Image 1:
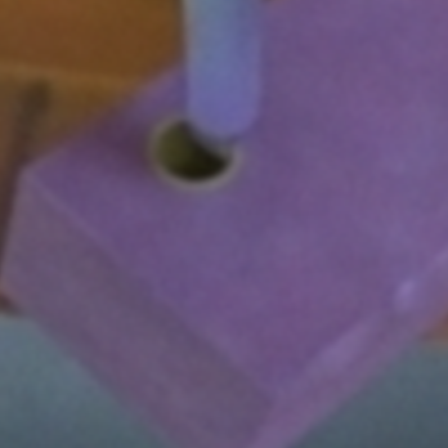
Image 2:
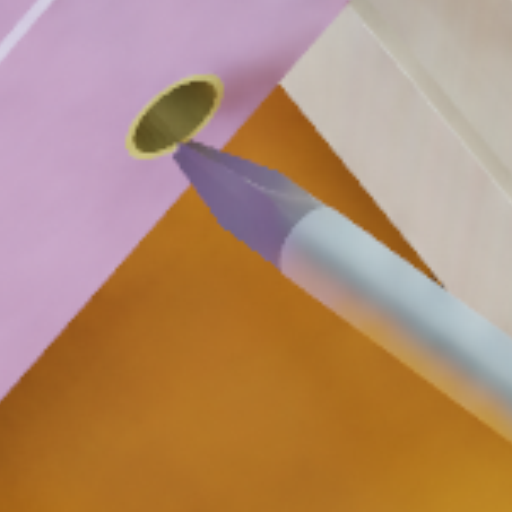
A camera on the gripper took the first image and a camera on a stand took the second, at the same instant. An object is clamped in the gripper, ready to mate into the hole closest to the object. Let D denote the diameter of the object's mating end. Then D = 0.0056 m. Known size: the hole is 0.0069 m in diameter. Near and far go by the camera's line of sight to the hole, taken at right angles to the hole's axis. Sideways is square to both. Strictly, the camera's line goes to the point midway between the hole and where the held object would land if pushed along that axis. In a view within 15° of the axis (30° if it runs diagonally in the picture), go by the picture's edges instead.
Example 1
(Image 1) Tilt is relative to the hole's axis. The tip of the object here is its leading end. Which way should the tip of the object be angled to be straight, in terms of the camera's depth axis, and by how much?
Toward the camera, 13°
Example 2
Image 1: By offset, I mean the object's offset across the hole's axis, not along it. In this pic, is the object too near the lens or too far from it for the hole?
Too near
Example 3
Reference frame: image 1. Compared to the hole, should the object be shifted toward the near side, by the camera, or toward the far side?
Toward the far side, 1 mm.
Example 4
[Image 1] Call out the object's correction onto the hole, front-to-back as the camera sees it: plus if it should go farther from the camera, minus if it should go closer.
+1 mm
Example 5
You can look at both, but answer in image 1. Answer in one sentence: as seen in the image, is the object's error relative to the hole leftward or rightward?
Its error is rightward.
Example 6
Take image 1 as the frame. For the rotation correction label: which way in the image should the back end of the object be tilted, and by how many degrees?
Right, 5°
